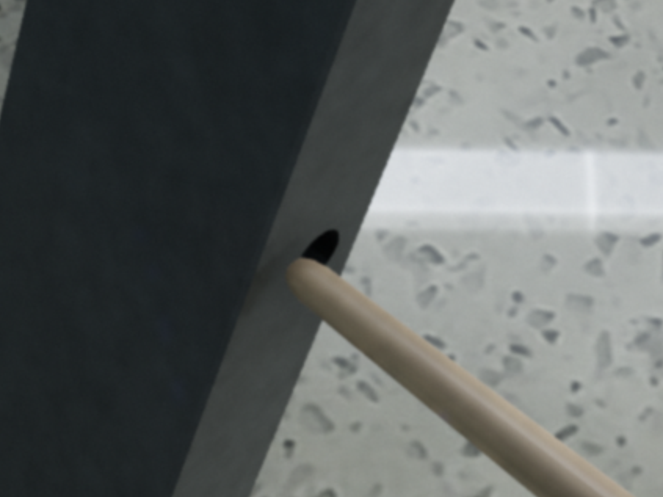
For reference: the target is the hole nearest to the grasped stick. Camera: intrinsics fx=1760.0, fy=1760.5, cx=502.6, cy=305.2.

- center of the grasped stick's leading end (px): (292, 267)
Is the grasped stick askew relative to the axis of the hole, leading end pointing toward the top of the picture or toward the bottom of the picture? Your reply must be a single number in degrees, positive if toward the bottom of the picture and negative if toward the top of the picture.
1
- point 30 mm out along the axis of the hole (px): (574, 468)
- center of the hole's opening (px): (316, 257)
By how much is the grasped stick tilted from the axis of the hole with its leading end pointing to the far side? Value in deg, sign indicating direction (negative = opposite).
8
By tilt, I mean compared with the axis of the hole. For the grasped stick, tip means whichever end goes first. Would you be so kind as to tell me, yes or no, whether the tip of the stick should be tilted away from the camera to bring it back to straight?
No
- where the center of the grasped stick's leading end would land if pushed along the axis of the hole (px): (275, 253)
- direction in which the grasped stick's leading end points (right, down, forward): [-0.74, -0.55, 0.39]
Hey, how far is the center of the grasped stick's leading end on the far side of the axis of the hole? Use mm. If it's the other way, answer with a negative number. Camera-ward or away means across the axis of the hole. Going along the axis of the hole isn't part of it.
-7.9
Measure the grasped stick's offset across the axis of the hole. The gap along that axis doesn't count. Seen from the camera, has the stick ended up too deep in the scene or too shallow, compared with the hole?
Too shallow
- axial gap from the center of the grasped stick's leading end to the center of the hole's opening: 2.0 mm
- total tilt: 8°
